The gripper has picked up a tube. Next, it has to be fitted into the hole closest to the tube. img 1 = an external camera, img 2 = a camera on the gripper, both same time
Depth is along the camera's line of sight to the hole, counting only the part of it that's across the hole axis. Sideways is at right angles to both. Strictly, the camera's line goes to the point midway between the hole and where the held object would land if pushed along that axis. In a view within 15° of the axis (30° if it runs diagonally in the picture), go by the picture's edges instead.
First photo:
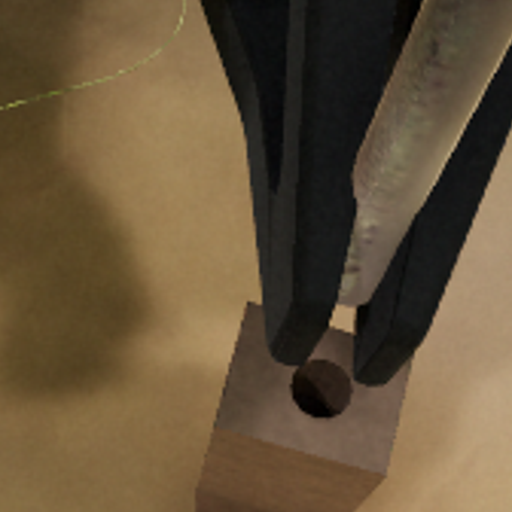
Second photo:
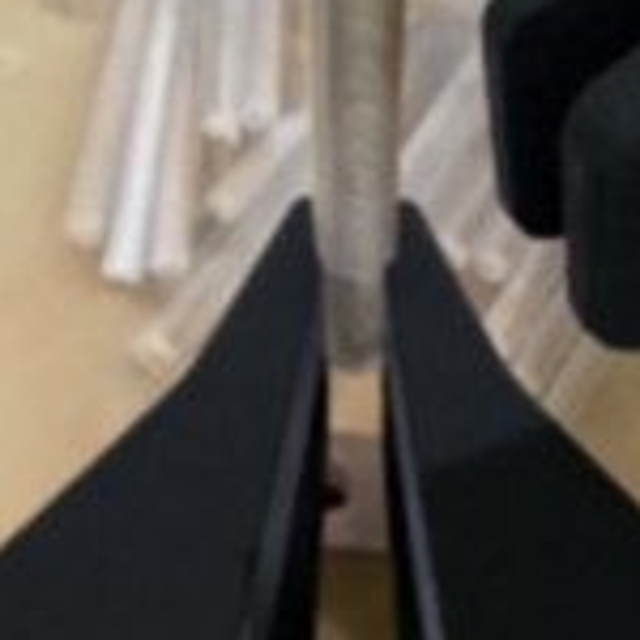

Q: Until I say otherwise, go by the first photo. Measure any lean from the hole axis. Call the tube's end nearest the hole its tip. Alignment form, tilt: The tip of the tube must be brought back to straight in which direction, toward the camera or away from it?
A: The tip must be brought back 10° away from the camera.
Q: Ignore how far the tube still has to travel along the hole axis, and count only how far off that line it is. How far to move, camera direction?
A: 1.2 mm toward the camera.
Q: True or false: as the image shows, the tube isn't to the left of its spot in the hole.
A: False
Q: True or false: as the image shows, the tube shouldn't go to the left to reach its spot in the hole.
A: True
